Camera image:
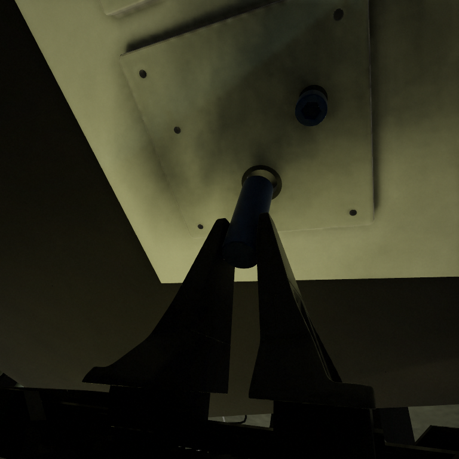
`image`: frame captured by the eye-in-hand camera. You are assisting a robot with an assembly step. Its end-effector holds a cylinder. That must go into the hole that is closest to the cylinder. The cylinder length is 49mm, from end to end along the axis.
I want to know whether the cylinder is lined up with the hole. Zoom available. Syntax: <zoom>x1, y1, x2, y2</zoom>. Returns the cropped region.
<zoom>160, 150, 320, 310</zoom>
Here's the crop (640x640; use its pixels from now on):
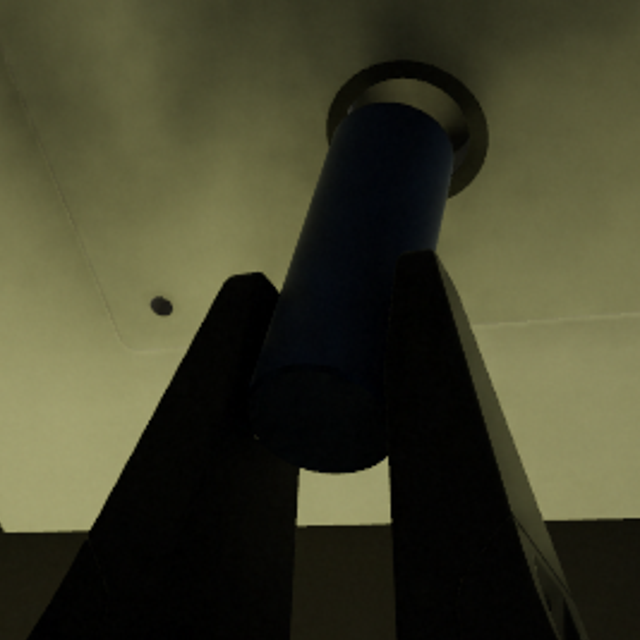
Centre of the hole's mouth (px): (406, 136)
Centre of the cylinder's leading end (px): (392, 152)
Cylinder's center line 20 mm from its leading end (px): (367, 247)
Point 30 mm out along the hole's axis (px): (364, 253)
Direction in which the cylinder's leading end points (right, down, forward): [0.22, -0.66, 0.72]
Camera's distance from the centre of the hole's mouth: 17.3 cm
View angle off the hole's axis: 29°
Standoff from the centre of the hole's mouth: 8 mm
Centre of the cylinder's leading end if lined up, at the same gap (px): (395, 165)
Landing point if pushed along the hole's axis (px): (402, 123)
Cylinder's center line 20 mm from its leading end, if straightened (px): (363, 232)
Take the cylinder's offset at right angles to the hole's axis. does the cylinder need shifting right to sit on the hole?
yes
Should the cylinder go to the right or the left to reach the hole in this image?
The right
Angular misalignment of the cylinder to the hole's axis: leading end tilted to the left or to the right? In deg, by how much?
3° left
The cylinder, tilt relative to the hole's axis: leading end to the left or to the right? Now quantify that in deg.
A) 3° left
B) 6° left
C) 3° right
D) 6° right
A
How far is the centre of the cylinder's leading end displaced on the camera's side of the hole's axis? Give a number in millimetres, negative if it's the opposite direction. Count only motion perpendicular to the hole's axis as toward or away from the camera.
2
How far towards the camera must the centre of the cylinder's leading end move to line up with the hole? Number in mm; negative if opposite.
-2
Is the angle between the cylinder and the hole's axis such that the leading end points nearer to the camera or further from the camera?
Nearer
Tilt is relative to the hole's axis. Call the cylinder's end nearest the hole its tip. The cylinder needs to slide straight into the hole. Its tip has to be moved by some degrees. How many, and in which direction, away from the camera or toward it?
5 degrees, away from the camera.
